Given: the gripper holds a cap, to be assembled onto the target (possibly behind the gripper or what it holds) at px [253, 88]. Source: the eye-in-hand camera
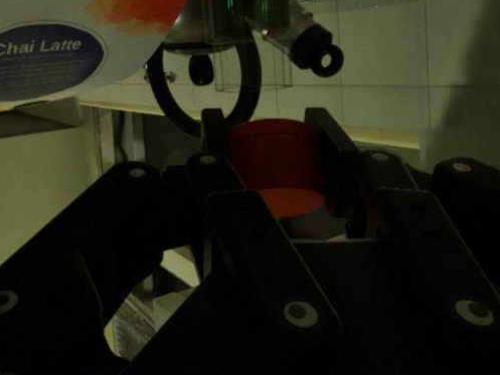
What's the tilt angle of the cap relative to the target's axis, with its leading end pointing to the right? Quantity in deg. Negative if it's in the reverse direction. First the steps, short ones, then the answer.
Leading end at (267, 139)
20 mm back along its center line: (274, 196)
If it were straight, that would be at (270, 197)
The difference has a component of 3.1 px to the right
At about 3.12 px/mm, that's 3.1 / 3.12 = 1.0 mm
Its tail end leans asin(1.0 / 20) = 3° that way, so its leading end points to the left
Answer: -3

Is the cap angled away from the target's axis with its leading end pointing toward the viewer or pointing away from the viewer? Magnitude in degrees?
Away, 35°

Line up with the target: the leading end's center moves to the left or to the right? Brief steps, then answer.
Leading end at (267, 139), target at (253, 88)
Gap along the axis ≈ 17.3 mm
Pushed straight on, it lands at (264, 88)
Its miss has a component of 10.7 px to the right
Scale that way ≈ 3.0 px/mm
Offset = 10.7 / 3.0 = 3.6 mm
Answer: Left
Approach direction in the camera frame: [-0.08, -0.99, -0.09]
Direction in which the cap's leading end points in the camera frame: [-0.01, -0.86, 0.51]
